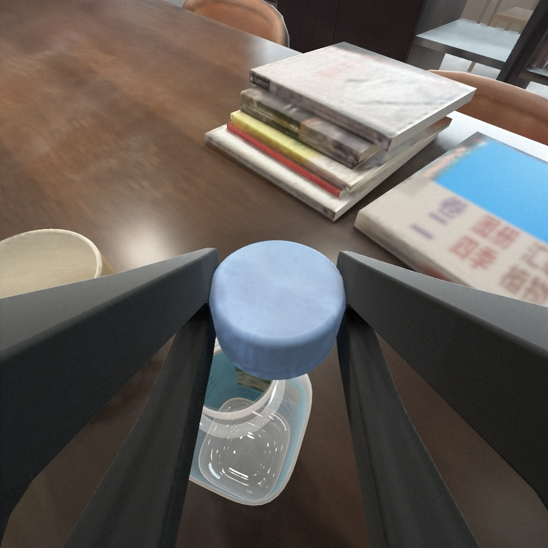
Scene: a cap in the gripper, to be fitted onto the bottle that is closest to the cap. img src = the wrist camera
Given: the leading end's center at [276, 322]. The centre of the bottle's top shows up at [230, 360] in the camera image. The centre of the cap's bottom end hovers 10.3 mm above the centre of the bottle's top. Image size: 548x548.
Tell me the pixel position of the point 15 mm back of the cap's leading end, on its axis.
[277, 285]

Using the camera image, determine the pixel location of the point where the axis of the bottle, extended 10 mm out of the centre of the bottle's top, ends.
[227, 344]

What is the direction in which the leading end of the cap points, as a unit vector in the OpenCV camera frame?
[-0.02, 0.66, 0.75]

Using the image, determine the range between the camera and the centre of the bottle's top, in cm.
8.6 cm

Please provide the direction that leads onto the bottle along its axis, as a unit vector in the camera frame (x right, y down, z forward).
[-0.04, 0.61, 0.79]

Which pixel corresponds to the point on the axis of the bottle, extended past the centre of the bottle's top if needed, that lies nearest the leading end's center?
[227, 344]

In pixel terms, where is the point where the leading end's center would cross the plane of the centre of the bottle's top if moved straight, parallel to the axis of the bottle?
[274, 340]

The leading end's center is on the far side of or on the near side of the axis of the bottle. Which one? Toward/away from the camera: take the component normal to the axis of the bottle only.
Far side

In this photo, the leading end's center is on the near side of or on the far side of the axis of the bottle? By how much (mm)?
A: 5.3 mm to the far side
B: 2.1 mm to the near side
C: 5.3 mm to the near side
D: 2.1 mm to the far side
A

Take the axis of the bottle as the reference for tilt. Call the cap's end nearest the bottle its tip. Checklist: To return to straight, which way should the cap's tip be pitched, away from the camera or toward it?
The tip should be pitched 4° away from the camera.

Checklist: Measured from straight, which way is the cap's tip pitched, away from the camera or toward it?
The tip is pitched 4° toward the camera.

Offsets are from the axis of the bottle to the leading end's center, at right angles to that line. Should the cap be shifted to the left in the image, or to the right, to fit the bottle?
It should be shifted to the left.

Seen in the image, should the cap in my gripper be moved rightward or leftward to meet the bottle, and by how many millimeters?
Leftward, 12.4 mm

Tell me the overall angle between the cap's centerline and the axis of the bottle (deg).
4°
